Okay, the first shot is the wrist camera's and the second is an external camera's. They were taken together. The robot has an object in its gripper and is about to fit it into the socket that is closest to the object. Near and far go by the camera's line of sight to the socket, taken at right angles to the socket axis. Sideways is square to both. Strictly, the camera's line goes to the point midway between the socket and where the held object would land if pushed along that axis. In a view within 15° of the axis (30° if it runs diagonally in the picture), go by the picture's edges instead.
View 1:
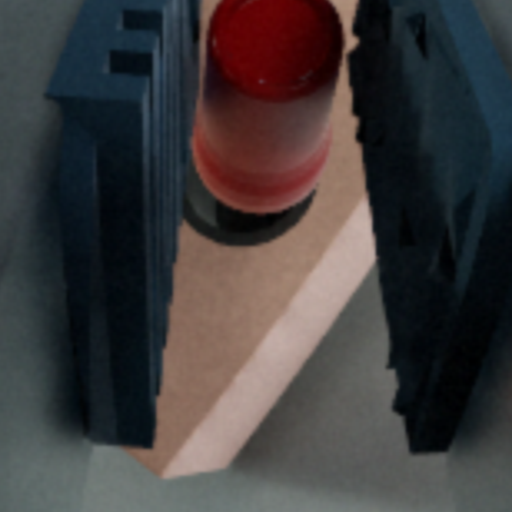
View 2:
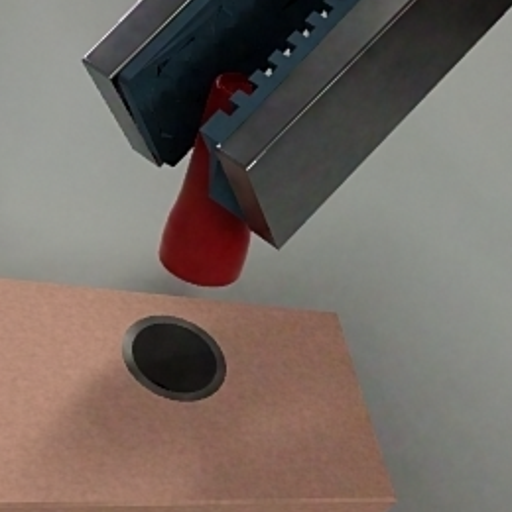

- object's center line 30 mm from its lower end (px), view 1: (275,45)
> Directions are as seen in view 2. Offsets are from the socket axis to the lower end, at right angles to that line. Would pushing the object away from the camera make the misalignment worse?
Yes
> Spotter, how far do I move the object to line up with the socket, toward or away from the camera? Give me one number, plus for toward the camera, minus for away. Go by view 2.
+4.9 mm
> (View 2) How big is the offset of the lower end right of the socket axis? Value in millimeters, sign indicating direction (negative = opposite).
-3.8
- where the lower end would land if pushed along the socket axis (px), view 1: (286,194)
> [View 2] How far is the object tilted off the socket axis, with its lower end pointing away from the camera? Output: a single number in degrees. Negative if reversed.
-8
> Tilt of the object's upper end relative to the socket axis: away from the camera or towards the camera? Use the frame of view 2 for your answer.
away
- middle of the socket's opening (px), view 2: (175,357)
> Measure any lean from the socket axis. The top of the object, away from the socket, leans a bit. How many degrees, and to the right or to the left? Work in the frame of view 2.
10° to the left
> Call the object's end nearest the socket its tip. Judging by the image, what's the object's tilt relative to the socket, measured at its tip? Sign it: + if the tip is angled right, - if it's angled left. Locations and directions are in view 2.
10°
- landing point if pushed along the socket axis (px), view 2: (165,329)
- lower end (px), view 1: (260,149)
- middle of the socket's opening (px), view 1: (244,174)
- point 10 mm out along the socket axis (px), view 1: (227,150)
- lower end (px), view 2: (200,262)
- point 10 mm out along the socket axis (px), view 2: (193,322)
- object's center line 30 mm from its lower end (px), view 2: (243,102)
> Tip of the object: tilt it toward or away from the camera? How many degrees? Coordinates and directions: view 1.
Toward, 9°
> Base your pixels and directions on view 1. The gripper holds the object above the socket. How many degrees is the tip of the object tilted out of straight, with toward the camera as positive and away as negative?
-9°
